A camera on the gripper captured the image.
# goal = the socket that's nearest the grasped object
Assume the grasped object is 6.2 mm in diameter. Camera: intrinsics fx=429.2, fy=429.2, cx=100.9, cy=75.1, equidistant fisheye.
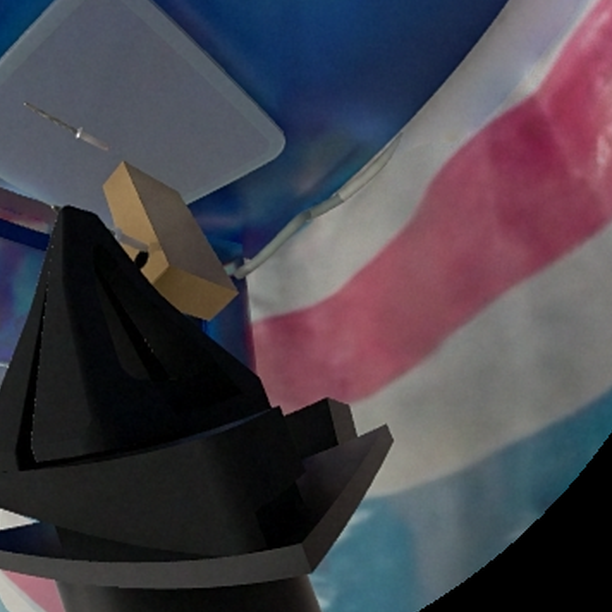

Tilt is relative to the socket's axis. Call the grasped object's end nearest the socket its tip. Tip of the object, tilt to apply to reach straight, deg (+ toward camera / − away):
13°
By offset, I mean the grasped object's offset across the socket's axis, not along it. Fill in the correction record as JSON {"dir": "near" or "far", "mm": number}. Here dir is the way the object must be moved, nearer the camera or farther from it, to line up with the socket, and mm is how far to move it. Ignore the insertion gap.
{"dir": "far", "mm": 3.4}
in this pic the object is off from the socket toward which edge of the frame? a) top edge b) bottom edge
a
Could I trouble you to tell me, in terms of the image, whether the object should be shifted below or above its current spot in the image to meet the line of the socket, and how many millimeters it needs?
Below, 4.5 mm
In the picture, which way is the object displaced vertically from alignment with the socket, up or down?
Up
